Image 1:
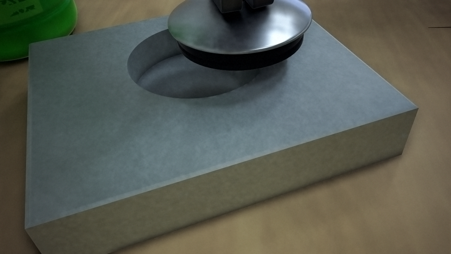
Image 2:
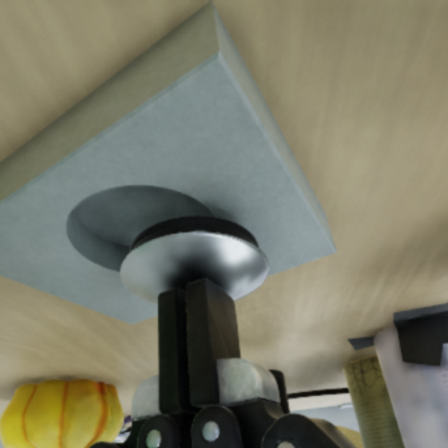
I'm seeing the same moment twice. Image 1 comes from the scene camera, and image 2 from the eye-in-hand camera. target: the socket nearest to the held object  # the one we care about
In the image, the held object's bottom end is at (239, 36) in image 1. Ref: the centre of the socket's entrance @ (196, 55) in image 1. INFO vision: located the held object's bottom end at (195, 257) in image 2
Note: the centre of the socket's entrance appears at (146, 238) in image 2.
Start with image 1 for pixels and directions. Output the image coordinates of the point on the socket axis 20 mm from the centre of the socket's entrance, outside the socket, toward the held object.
(191, 7)
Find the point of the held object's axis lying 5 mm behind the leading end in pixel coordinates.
(239, 24)
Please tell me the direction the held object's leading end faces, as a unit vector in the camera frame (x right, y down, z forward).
[0.06, 0.75, 0.66]
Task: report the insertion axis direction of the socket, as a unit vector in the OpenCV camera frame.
[0.05, 0.74, 0.67]
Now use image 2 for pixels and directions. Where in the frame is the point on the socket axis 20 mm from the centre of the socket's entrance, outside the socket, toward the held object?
(146, 286)
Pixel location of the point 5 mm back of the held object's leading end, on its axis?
(195, 268)
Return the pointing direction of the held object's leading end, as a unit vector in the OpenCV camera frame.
[-0.08, -0.87, 0.48]
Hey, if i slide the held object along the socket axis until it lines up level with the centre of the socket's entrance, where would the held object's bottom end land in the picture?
(193, 235)
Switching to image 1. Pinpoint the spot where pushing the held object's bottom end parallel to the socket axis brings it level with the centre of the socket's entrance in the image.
(240, 59)
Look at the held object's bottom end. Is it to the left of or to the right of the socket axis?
Right
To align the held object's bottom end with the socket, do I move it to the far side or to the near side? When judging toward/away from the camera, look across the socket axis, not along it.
Far side
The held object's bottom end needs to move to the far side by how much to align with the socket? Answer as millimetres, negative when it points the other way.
4.5
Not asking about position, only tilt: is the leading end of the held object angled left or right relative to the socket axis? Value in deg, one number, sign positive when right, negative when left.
1
